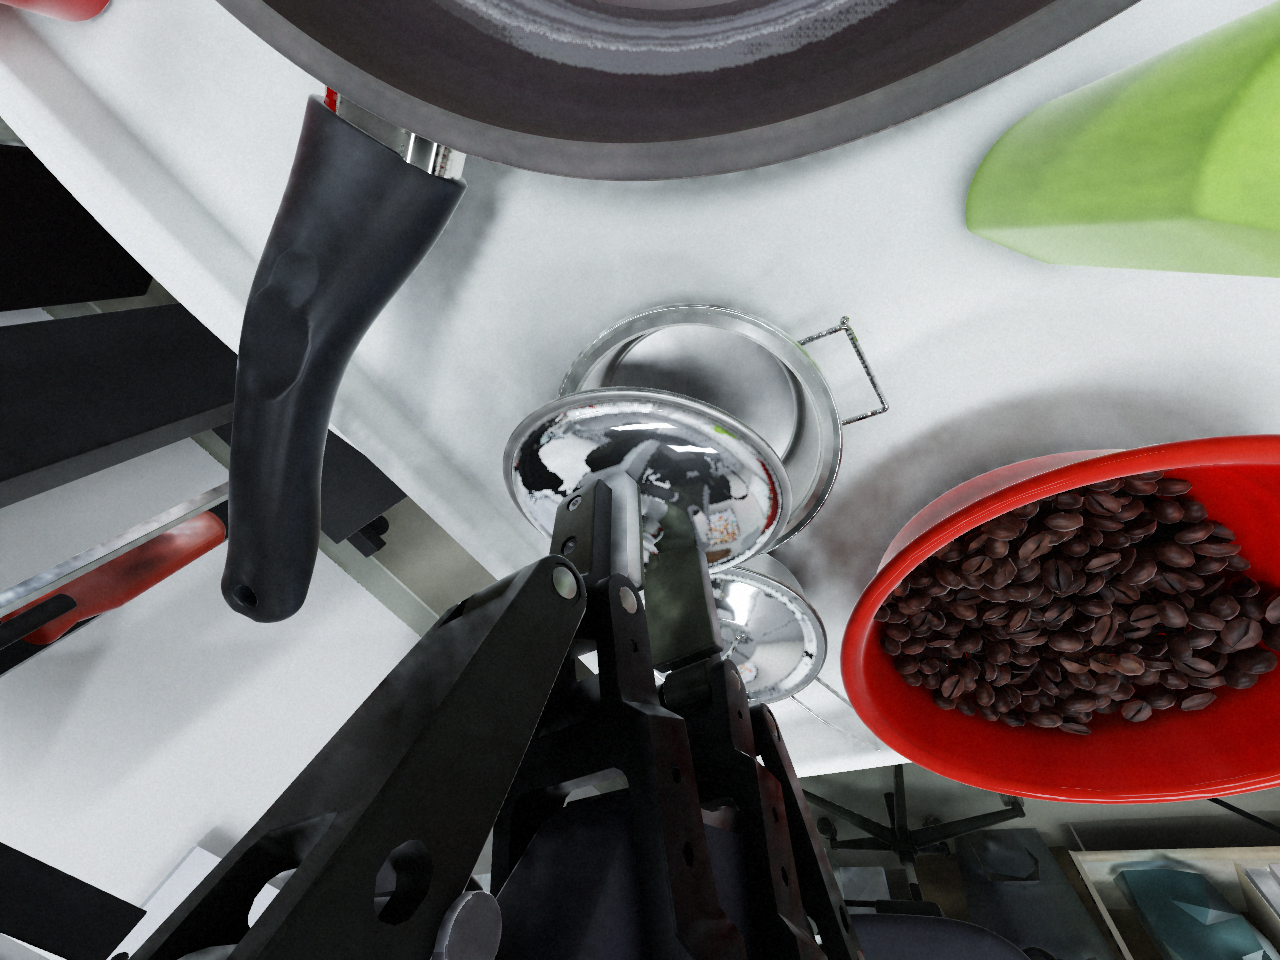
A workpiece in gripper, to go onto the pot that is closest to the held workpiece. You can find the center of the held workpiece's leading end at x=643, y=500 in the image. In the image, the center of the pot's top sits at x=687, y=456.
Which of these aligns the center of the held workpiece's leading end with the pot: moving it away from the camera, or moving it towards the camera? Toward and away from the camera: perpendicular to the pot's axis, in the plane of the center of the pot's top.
towards
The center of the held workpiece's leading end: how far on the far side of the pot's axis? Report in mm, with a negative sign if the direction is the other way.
12.0
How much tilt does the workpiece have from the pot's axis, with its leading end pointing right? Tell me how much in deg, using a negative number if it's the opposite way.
-7
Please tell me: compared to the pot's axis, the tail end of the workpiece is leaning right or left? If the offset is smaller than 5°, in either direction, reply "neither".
right
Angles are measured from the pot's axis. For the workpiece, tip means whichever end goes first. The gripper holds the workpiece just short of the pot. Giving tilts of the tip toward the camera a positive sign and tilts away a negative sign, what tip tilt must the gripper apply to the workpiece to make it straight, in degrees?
-17°
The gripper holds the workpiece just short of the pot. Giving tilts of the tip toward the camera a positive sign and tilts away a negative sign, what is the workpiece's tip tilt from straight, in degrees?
+17°
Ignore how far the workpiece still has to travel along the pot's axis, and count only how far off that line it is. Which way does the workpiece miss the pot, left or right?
left
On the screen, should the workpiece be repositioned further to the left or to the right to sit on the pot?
It should be repositioned further to the right.
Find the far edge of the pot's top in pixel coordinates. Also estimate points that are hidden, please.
x=652, y=559
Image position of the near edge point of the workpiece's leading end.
x=679, y=391
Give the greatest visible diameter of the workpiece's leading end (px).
290 px
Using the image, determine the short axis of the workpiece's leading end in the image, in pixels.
182 px
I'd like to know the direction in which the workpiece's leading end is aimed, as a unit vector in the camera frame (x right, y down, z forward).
[0.15, -0.75, 0.64]
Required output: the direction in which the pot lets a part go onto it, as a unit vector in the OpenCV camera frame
[0.20, -0.50, 0.84]
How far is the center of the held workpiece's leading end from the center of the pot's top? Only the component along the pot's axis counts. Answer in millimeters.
16.9 mm
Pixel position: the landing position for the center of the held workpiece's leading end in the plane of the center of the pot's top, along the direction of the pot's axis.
x=652, y=476
